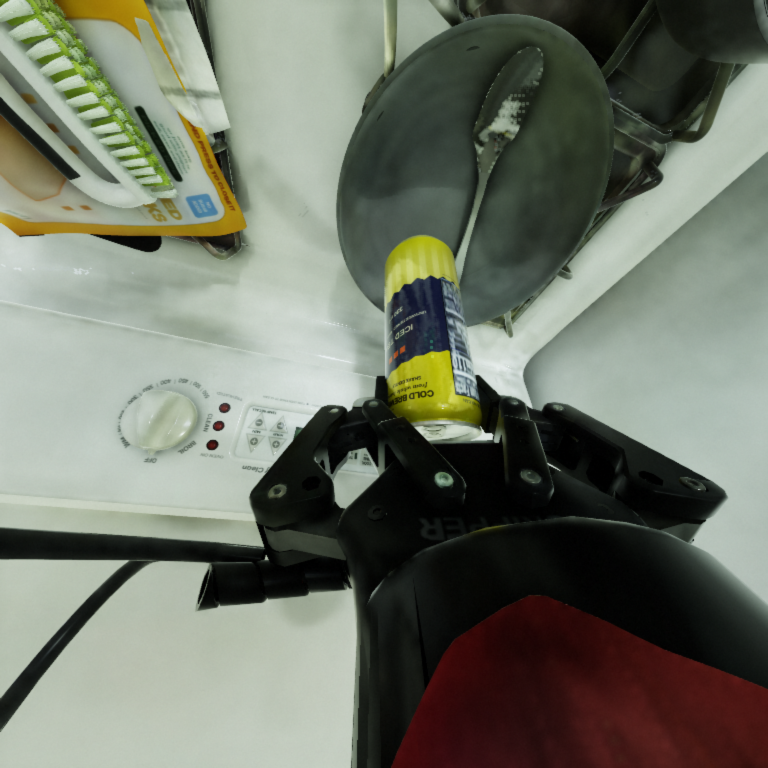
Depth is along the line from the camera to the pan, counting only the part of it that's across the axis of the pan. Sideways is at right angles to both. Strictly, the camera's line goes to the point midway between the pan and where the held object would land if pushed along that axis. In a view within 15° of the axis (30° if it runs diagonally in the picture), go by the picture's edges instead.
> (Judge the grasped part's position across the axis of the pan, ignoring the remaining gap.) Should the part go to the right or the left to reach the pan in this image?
The right

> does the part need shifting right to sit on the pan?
yes

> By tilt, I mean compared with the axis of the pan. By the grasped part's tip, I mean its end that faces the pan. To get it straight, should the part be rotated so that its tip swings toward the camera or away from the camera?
Away from the camera

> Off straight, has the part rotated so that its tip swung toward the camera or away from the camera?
Toward the camera

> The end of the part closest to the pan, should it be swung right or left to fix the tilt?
It should be swung left.

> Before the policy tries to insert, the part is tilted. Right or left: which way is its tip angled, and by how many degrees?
Right, 2 degrees

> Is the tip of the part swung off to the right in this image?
Yes.
